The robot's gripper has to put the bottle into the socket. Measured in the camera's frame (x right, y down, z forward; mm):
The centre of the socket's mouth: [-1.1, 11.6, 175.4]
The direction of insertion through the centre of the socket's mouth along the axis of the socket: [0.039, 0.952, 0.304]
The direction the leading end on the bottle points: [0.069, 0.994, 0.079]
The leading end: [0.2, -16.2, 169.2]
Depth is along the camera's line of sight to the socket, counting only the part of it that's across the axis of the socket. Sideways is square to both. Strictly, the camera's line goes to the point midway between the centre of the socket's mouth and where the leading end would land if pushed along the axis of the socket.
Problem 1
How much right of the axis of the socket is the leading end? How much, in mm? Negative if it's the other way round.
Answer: 2.4
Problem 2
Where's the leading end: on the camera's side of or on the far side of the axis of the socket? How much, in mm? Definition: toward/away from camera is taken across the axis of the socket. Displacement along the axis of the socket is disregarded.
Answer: Far side, 2.4 mm
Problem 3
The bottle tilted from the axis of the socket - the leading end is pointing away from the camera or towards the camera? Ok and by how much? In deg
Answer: Towards, 13.1 deg
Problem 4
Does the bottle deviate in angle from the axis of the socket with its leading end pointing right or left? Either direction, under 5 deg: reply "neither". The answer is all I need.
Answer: neither
